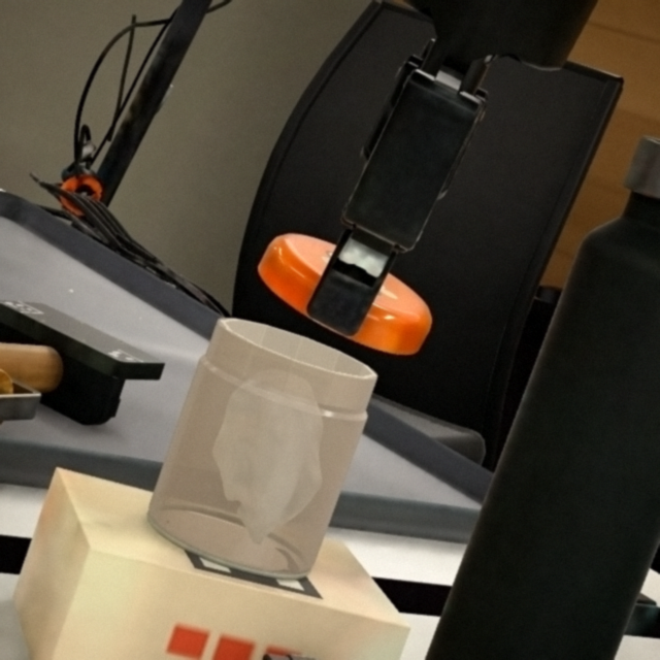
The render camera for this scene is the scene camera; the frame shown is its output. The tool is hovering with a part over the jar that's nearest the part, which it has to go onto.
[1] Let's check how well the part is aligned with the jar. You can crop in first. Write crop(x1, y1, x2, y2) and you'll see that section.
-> crop(170, 120, 490, 440)
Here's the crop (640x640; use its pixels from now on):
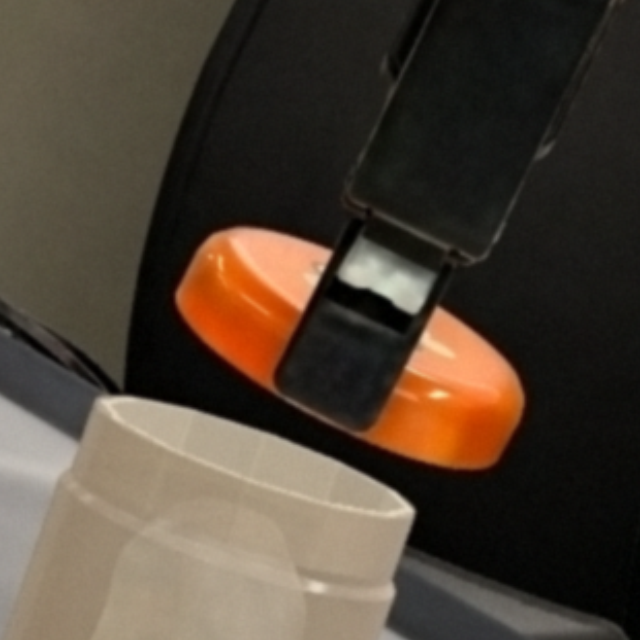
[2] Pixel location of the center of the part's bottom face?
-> [337, 375]
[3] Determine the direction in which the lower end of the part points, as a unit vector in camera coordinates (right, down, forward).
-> [-0.45, 0.85, 0.26]
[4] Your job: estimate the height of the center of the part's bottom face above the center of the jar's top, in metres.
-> 0.019
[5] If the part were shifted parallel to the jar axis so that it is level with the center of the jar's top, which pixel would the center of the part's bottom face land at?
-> [305, 466]
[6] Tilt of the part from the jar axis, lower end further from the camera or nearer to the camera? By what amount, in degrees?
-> 7.4° further
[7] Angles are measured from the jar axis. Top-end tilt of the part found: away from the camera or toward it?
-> The top end is tilted 7.4° toward the camera.
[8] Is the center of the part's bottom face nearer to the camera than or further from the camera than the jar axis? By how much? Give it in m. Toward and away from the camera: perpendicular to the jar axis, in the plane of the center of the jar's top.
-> Unclear from this view: probably between 0.003 m nearer and 0.009 m further. A closer look or another angle would help.
